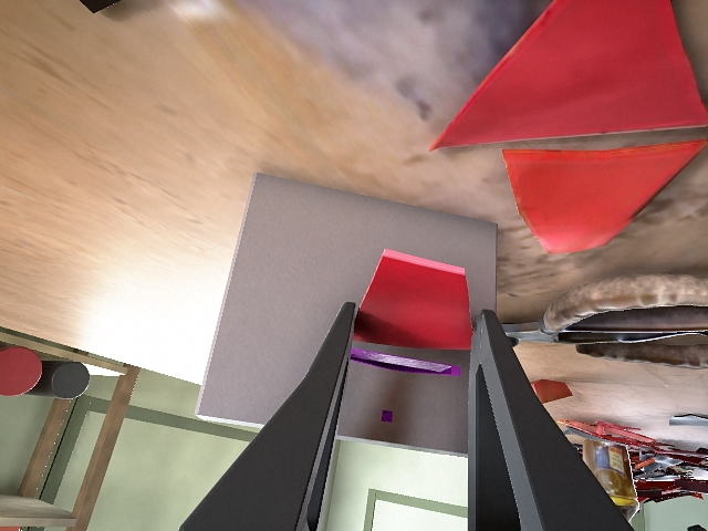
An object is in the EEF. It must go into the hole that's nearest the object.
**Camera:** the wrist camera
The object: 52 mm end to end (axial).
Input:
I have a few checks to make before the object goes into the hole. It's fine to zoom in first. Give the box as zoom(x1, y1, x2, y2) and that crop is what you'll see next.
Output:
zoom(290, 150, 590, 450)
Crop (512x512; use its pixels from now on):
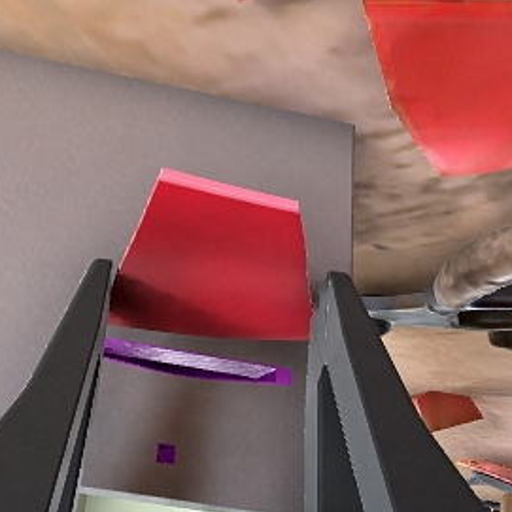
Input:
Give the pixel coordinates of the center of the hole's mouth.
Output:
(175, 362)
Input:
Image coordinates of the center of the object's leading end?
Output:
(204, 332)
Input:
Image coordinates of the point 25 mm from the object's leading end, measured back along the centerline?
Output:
(211, 271)
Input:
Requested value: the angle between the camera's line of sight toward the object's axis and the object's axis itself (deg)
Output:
24
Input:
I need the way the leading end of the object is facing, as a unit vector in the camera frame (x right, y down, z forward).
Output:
[0.05, 0.55, 0.84]
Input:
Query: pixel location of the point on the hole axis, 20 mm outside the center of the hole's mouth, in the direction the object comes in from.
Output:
(203, 343)
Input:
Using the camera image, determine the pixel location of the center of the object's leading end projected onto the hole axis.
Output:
(192, 350)
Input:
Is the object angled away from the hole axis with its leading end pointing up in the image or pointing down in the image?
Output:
down
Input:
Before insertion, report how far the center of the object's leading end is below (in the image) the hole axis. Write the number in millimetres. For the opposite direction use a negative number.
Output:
-4
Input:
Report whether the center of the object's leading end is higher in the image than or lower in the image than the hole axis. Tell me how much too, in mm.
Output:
4 mm higher
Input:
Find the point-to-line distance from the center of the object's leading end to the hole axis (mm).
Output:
5
